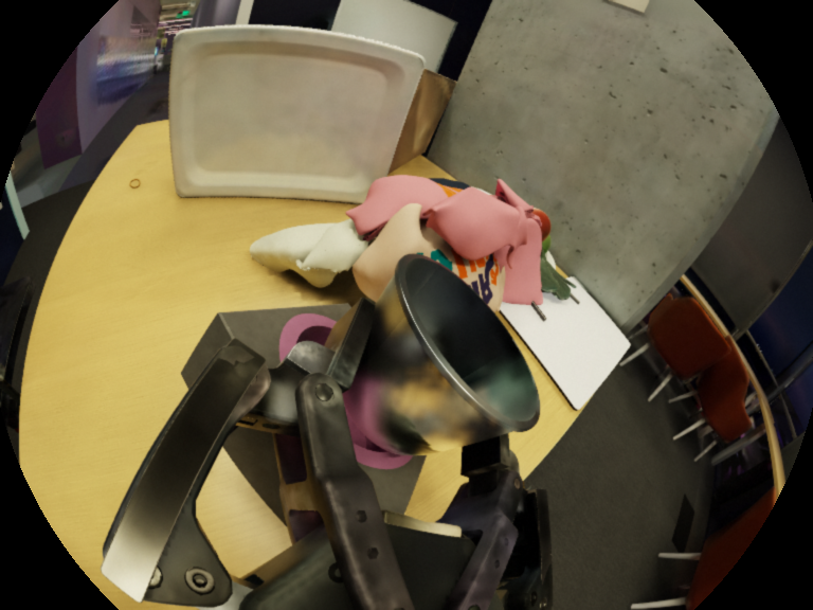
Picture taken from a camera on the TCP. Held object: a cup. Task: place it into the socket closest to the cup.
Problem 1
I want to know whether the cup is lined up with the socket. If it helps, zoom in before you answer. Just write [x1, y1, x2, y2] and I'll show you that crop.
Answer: [220, 270, 560, 610]
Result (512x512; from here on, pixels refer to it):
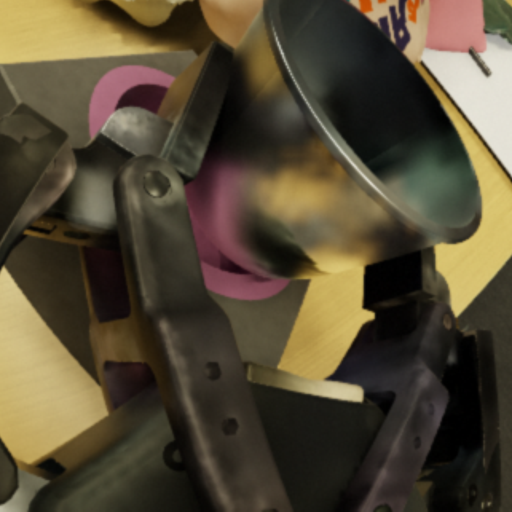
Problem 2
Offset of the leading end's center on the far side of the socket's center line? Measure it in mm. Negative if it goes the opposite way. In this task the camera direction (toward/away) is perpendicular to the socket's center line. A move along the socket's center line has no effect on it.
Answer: -1.1
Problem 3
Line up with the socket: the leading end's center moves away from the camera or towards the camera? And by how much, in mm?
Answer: Away, 1.1 mm
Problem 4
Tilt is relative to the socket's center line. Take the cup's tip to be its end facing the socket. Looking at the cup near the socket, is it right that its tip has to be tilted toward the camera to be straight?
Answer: Yes
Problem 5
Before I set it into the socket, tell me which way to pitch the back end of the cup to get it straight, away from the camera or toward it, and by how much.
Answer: Away from the camera by 13.4°
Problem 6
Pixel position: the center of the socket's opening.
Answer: (205, 172)
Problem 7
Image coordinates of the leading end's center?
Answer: (257, 193)
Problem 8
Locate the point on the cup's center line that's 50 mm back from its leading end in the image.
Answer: (384, 99)
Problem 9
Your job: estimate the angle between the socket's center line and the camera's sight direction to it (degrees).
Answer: 60.4 degrees
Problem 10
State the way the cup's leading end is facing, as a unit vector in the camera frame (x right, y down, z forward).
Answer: [-0.66, 0.62, 0.42]
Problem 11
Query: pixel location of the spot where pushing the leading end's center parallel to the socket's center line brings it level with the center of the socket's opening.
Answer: (233, 210)
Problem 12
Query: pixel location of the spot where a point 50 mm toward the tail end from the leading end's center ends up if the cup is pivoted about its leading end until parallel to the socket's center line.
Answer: (389, 91)
